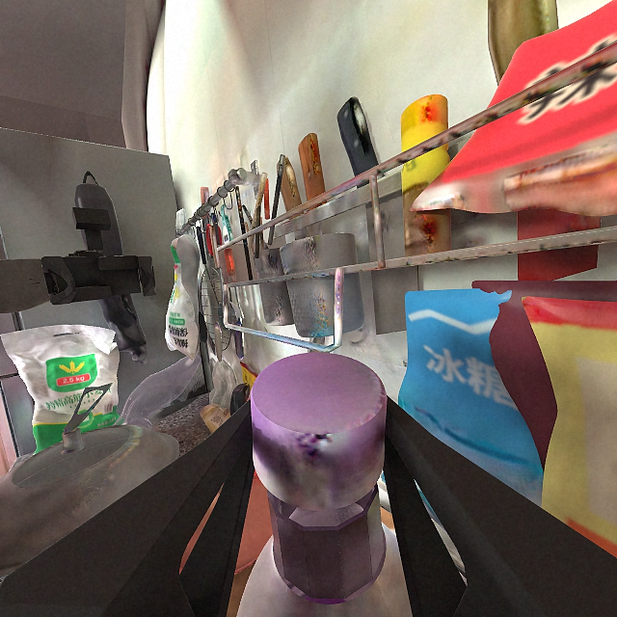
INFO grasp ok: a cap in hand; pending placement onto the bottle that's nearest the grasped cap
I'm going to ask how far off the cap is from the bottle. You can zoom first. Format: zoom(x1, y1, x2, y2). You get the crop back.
zoom(190, 330, 460, 600)
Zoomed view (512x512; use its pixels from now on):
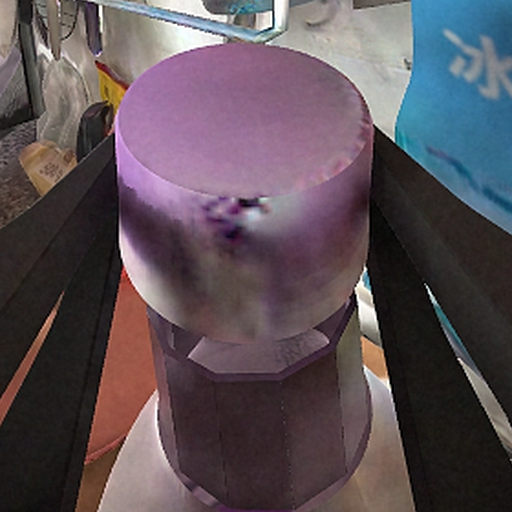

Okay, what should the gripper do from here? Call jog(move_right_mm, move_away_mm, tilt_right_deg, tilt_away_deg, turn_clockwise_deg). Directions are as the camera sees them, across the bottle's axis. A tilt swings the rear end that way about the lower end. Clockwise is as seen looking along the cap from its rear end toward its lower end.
jog(0.1, 0.0, -5, 13, 0)

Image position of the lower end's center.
x=242, y=217

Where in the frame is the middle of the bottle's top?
x=250, y=284

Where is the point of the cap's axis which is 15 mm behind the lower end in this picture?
x=242, y=157

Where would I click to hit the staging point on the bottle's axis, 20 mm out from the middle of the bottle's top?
x=240, y=193

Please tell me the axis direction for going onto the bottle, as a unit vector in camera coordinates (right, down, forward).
[0.11, 0.99, 0.12]

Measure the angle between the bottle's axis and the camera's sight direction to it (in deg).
50

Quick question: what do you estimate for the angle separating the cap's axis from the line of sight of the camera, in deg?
43

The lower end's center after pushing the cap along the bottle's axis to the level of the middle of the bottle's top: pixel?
x=250, y=284
